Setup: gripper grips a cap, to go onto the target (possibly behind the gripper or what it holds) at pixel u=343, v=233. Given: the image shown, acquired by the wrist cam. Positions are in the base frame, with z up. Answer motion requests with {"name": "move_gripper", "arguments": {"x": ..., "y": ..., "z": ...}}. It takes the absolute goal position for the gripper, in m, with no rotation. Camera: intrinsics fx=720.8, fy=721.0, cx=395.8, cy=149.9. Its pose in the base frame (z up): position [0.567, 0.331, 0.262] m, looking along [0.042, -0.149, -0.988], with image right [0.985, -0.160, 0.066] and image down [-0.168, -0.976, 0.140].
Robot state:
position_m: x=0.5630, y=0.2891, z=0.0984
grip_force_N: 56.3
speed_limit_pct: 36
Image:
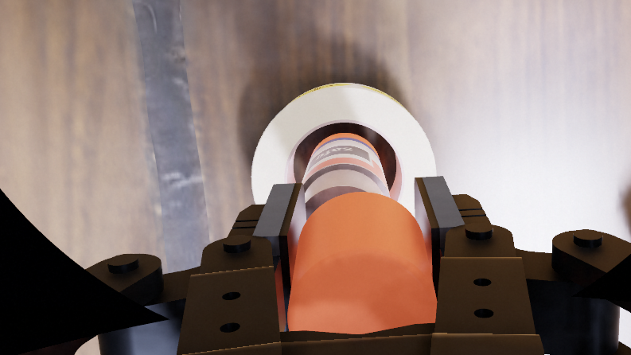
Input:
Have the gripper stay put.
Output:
{"name": "move_gripper", "arguments": {"x": 0.5630, "y": 0.2891, "z": 0.0984}}
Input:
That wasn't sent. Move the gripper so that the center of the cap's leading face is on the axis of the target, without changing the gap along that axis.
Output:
{"name": "move_gripper", "arguments": {"x": 0.5587, "y": 0.2877, "z": 0.0984}}
